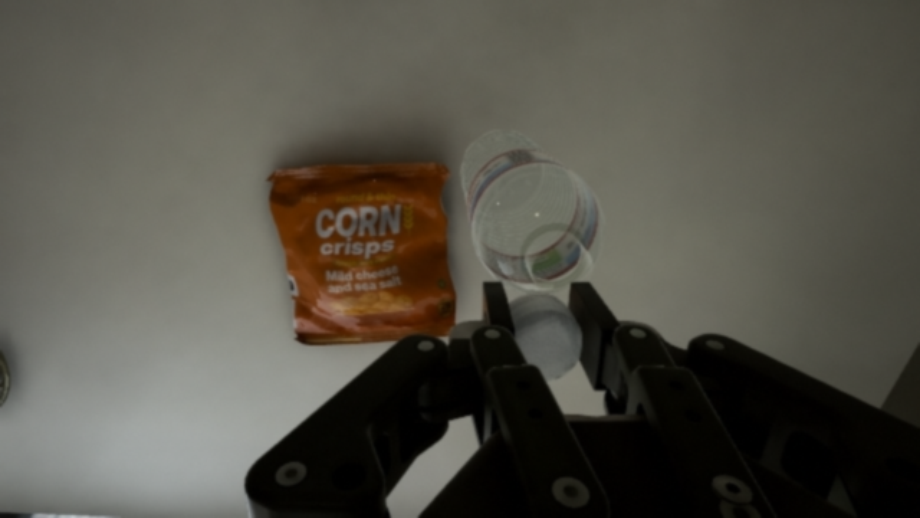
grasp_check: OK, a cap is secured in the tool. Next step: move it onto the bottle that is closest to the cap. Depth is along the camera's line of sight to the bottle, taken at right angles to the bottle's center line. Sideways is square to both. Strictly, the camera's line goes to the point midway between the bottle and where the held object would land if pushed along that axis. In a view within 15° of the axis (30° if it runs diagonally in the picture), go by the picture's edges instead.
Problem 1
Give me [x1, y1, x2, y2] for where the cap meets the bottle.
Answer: [390, 130, 660, 400]
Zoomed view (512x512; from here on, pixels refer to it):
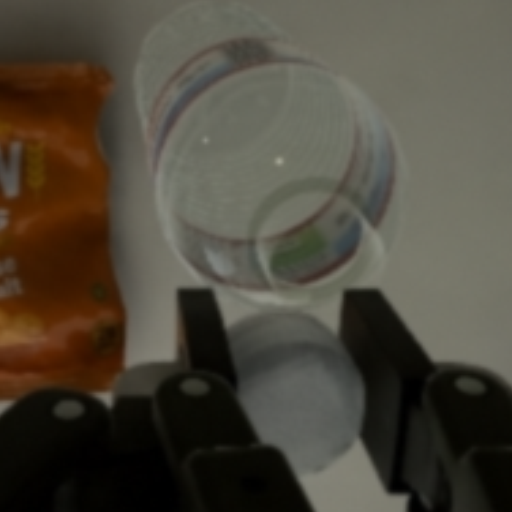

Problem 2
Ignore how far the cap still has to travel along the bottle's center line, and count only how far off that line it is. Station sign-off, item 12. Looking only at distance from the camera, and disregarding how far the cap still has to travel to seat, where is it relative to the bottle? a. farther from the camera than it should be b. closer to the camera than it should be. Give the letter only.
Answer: a

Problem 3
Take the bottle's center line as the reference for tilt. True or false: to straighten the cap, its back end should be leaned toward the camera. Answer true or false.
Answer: false

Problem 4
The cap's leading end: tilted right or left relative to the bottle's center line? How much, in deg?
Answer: left, 2°
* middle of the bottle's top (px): (312, 242)
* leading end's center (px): (275, 377)
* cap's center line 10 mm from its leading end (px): (286, 401)
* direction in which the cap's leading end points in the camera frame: [-0.05, -0.29, 0.95]
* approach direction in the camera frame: [-0.05, -0.38, 0.92]
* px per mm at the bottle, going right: 4.5
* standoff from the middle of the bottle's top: 34.7 mm
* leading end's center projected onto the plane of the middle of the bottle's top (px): (245, 298)
